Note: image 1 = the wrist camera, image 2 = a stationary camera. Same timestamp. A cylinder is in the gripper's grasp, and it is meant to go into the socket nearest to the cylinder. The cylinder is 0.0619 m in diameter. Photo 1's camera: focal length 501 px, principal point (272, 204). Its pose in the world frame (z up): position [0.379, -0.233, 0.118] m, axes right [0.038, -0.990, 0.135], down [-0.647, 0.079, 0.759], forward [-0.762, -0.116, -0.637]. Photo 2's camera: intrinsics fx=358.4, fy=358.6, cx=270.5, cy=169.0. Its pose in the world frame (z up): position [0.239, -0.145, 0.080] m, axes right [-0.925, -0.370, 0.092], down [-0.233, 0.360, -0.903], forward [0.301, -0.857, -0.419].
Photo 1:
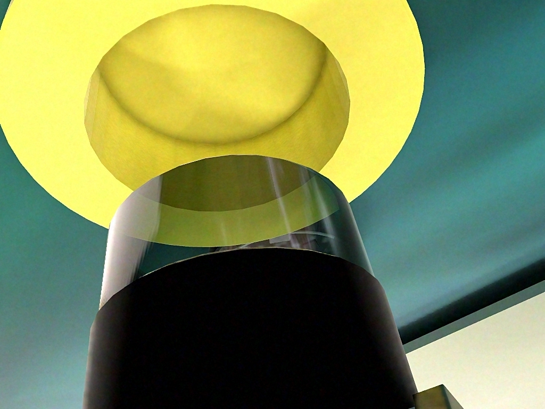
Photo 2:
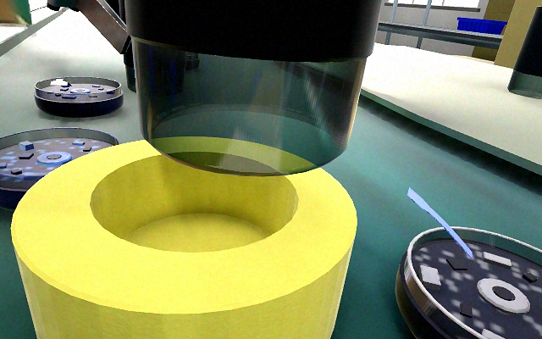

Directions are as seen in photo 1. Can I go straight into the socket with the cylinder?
No. Move the cylinder 15.4 mm toward the camera. Then guide it straight in.
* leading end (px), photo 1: (232, 234)
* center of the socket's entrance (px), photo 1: (221, 128)
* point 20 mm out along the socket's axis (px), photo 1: (228, 186)
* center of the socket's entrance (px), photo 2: (200, 189)
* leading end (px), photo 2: (246, 136)
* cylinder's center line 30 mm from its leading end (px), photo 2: (253, 27)
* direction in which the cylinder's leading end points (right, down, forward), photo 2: [-0.09, 0.91, 0.41]
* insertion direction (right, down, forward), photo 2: [-0.09, 0.90, 0.42]
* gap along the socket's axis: 21.9 mm
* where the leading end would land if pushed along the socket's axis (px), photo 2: (242, 200)
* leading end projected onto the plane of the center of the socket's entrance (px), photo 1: (226, 170)

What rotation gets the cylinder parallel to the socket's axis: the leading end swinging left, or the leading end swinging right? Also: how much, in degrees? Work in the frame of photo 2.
0°

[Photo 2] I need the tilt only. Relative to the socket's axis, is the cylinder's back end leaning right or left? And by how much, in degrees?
0°
